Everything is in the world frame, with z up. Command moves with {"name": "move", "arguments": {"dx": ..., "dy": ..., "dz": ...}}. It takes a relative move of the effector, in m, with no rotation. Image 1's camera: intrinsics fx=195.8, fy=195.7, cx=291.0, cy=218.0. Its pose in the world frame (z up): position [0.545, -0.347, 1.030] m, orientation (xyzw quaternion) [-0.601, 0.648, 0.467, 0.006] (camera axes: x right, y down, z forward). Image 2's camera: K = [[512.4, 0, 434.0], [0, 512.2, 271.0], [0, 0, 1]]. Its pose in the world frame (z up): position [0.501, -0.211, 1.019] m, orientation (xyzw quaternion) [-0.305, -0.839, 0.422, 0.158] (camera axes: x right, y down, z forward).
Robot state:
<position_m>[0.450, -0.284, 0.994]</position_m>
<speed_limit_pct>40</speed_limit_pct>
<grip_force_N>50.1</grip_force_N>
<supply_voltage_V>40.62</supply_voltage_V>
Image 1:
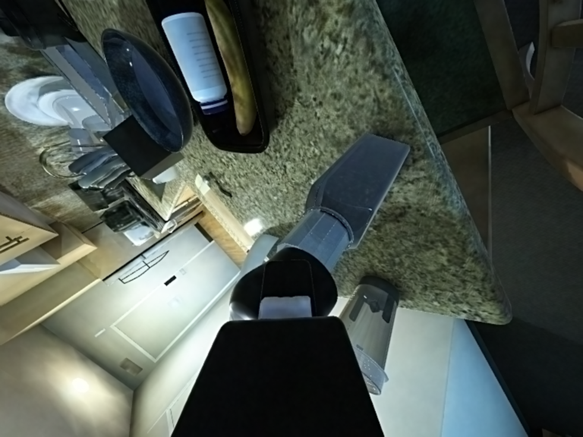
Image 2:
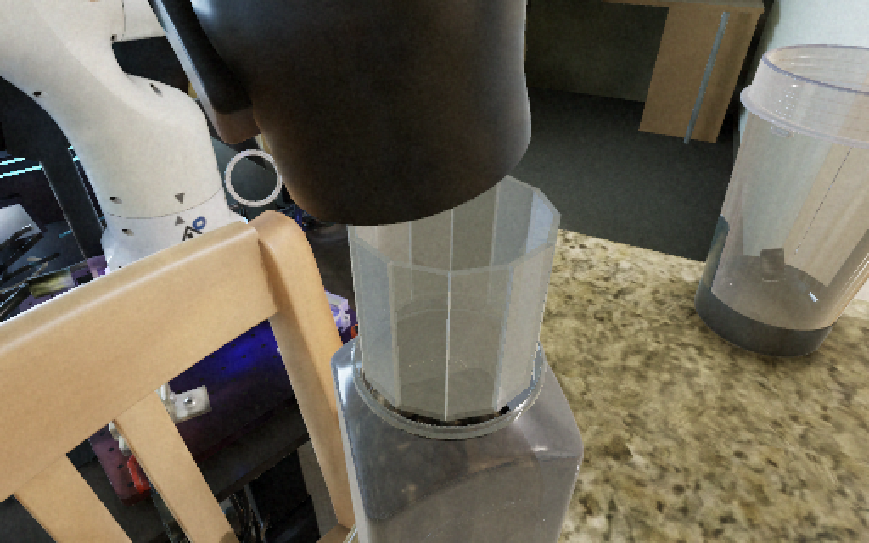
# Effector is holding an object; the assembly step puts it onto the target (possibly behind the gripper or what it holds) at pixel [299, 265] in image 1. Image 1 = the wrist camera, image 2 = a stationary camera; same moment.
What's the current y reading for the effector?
-0.284
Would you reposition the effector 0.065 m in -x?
{"name": "move", "arguments": {"dx": -0.065, "dy": 0.000, "dz": 0.000}}
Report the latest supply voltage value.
40.62 V
